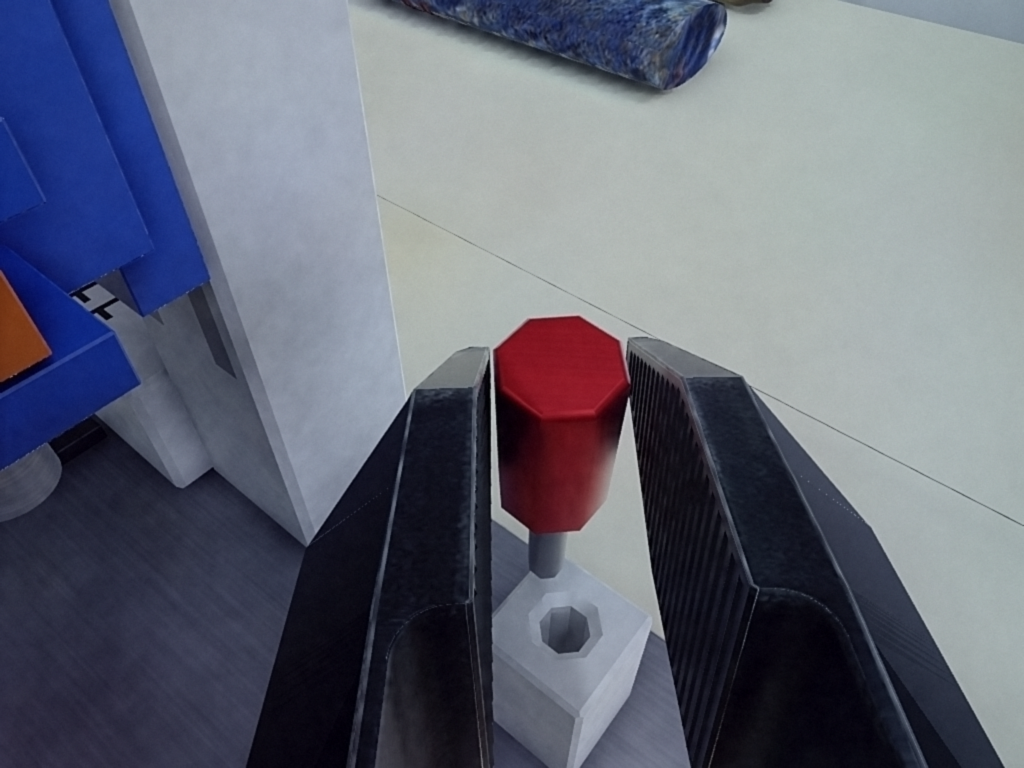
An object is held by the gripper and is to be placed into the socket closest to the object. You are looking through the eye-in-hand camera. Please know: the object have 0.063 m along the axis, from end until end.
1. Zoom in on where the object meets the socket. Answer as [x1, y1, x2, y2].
[420, 450, 670, 700]
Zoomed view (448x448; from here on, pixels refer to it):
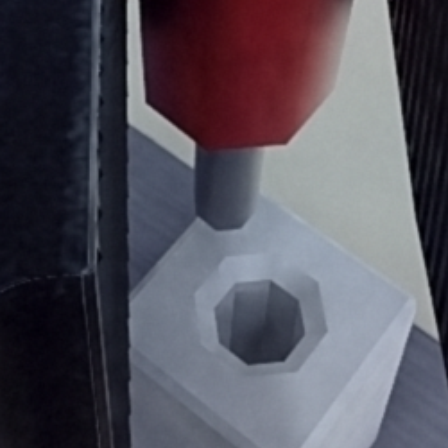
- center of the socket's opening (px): (260, 312)
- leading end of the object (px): (223, 219)
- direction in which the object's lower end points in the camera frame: [0.01, 0.58, 0.81]
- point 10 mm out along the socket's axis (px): (265, 265)
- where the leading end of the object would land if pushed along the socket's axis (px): (220, 256)
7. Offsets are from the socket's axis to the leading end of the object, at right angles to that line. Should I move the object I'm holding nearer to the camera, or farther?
I should move it nearer.
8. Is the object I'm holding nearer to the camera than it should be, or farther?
It's farther than it should be.
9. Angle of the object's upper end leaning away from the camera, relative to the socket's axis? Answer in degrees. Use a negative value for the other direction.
-8
